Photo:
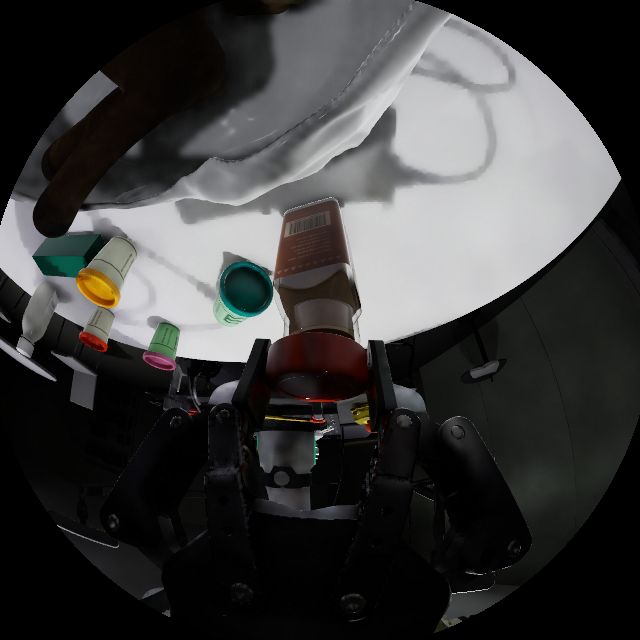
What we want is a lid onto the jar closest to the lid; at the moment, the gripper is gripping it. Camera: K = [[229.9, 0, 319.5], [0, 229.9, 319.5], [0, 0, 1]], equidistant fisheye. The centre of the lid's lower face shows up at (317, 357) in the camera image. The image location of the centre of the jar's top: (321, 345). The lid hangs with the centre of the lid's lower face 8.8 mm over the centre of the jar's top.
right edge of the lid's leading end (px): (366, 358)
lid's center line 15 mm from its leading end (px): (315, 389)
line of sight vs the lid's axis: 64 degrees
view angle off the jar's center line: 63 degrees
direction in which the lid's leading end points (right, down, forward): [0.04, -0.81, 0.58]
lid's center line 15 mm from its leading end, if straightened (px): (318, 389)
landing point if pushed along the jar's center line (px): (316, 340)
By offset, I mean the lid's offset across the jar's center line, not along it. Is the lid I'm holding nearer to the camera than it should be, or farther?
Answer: It's nearer than it should be.
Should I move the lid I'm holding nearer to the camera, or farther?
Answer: I should move it farther.
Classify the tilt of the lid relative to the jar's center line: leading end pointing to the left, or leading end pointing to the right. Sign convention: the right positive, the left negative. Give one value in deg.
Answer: +4
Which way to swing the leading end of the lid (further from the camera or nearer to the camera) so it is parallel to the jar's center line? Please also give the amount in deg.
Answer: nearer, 2 degrees
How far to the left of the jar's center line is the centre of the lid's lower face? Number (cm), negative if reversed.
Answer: +0.22
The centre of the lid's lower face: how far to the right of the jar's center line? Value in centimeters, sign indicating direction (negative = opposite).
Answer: -0.22
